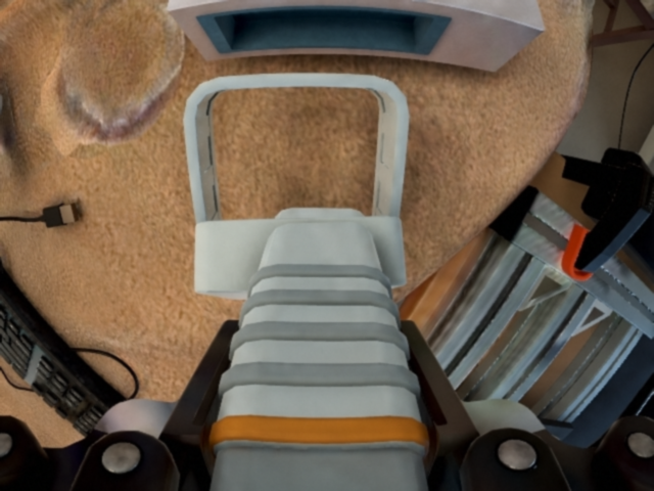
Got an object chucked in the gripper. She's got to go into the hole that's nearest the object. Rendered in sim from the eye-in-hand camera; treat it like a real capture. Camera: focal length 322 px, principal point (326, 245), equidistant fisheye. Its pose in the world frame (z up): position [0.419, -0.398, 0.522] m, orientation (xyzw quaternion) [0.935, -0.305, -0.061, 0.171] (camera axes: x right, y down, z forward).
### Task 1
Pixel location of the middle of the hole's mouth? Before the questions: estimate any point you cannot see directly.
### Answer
(323, 28)
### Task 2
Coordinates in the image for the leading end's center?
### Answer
(296, 74)
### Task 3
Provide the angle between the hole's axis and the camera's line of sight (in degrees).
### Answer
56
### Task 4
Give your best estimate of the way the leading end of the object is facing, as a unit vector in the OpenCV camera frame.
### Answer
[0.02, -0.88, -0.48]
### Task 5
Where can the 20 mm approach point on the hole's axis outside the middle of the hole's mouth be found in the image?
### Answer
(322, 74)
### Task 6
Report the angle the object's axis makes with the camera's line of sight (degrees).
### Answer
88
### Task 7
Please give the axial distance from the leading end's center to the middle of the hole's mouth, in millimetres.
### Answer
20.3
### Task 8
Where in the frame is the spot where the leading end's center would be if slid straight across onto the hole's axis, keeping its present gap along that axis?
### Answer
(322, 74)
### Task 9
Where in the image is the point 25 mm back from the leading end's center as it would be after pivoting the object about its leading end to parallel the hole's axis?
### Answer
(294, 140)
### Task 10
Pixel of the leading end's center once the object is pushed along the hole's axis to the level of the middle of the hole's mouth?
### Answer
(298, 28)
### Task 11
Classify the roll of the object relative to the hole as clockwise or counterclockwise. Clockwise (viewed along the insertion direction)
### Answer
clockwise
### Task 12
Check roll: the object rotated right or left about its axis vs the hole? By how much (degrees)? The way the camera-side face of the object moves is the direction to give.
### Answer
6° right
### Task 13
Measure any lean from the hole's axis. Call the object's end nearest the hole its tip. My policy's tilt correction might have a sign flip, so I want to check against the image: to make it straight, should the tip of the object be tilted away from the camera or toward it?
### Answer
The tip should be tilted away from the camera.
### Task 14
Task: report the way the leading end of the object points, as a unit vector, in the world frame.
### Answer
[0.60, 0.79, 0.14]
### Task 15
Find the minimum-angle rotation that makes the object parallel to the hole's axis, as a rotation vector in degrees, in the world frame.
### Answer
[-19, 15, 1]
